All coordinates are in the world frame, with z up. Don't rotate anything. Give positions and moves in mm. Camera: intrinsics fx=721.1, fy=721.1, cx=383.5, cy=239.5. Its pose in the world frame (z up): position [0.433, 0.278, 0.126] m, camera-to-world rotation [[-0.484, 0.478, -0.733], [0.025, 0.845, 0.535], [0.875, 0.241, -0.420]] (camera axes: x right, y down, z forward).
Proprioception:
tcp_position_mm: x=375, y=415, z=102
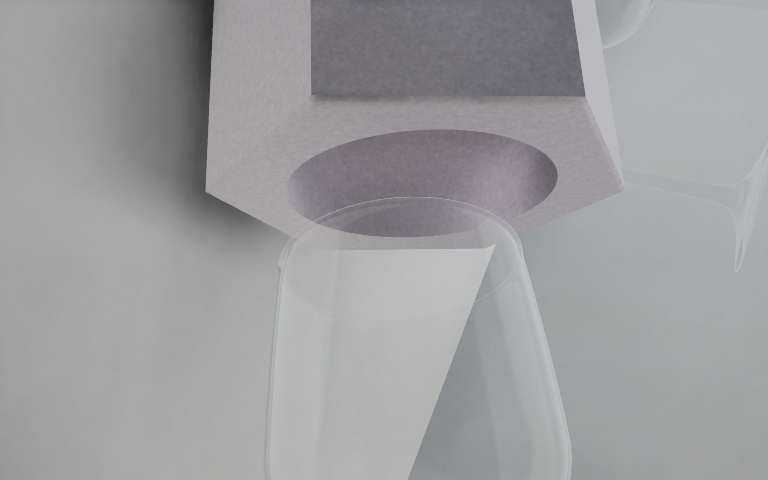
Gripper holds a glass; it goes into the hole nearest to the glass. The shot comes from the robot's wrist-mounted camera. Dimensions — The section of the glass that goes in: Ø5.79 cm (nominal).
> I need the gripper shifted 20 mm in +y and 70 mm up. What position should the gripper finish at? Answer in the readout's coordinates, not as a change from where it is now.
x=375, y=435, z=172
